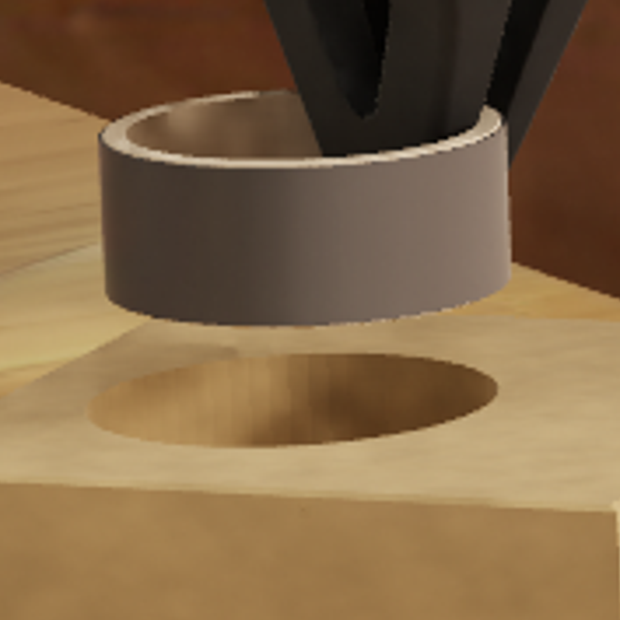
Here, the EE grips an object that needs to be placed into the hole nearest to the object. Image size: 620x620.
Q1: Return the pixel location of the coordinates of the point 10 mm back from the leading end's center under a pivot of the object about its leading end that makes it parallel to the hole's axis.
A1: (303, 197)

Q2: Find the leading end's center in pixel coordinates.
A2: (308, 286)

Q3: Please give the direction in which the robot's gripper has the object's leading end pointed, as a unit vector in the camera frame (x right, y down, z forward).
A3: [0.04, 0.98, 0.21]

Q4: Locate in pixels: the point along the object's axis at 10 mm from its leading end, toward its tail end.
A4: (304, 197)

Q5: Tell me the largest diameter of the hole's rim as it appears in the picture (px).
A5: 412 px

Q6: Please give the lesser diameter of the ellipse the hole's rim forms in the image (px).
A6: 92 px

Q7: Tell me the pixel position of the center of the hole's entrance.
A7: (291, 399)

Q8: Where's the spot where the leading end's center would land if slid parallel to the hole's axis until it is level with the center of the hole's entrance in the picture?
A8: (313, 385)

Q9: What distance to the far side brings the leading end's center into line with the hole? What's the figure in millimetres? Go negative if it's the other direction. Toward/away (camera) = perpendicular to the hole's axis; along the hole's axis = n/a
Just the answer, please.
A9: -6.3

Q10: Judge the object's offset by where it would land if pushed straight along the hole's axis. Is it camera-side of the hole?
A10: No.

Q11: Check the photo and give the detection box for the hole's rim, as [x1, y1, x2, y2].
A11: [86, 353, 498, 447]

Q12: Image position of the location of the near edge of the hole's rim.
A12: (294, 446)

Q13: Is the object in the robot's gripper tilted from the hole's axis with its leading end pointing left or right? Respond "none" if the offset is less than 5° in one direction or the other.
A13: none

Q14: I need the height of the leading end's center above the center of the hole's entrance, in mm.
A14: 11.1 mm

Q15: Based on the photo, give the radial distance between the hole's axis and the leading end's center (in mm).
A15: 6.7 mm
